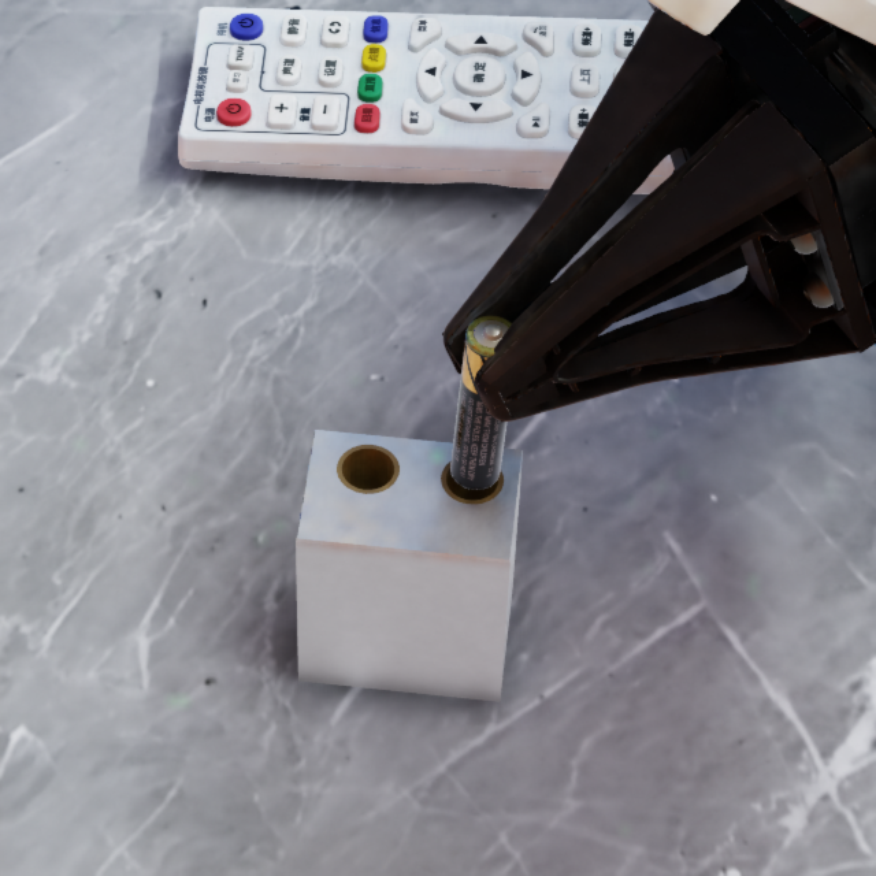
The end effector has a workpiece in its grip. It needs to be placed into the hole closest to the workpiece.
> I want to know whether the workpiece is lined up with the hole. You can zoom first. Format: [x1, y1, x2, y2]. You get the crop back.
[390, 390, 530, 530]
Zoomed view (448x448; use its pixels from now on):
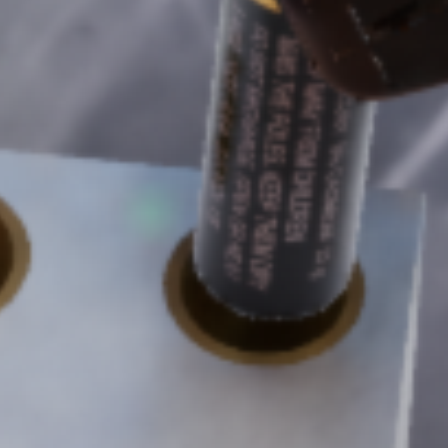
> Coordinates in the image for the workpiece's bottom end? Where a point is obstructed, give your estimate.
[272, 264]
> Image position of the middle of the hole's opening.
[264, 286]
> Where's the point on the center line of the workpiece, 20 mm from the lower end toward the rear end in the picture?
[297, 64]
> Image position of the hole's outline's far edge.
[267, 220]
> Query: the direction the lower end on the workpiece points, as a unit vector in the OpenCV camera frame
[-0.07, 0.64, 0.77]
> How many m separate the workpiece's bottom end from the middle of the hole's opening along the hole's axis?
0.0024 m
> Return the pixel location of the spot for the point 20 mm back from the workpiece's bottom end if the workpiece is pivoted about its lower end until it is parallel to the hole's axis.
[283, 67]
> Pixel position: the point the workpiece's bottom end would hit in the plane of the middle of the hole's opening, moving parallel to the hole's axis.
[270, 287]
